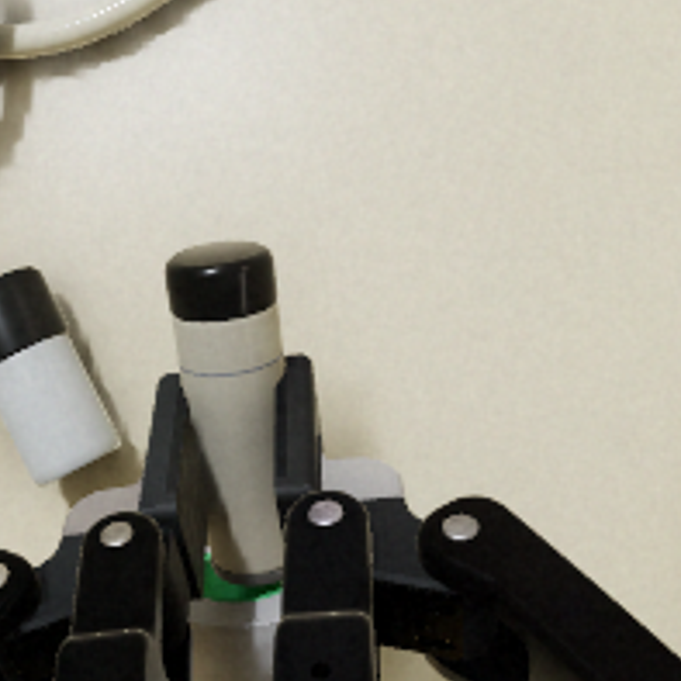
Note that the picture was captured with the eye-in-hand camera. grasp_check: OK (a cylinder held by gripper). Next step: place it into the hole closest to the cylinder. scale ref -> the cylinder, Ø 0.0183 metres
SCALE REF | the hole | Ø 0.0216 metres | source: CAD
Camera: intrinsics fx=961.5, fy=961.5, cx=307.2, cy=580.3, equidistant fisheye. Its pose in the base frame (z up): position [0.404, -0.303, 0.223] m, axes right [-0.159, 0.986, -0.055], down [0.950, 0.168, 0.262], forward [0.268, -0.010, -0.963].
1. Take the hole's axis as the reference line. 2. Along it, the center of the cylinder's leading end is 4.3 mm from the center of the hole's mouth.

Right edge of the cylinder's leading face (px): (305, 552)
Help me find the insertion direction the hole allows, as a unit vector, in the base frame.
[0.91, 0.28, -0.30]
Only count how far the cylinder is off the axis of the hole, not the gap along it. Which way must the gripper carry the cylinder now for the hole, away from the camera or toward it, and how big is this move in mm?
Away from the camera, 5 mm.
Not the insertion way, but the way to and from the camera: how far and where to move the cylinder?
5 mm farther from the camera
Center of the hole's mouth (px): (250, 568)
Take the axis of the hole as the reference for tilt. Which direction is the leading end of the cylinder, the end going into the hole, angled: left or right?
left
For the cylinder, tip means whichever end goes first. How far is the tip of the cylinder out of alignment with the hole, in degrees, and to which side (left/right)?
3 degrees, left
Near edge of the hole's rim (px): (256, 596)
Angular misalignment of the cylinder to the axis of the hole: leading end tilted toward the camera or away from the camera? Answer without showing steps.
Away
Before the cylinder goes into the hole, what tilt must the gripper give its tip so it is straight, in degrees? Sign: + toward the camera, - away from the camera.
+2°
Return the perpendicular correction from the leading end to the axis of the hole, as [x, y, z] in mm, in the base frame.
[-0.5, -3.0, -4.4]
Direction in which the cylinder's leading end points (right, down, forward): [0.09, 0.82, 0.56]
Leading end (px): (258, 560)
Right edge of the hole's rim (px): (303, 557)
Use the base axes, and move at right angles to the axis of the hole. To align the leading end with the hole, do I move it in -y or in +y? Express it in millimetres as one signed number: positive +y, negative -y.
-3
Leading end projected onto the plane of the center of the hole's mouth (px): (262, 579)
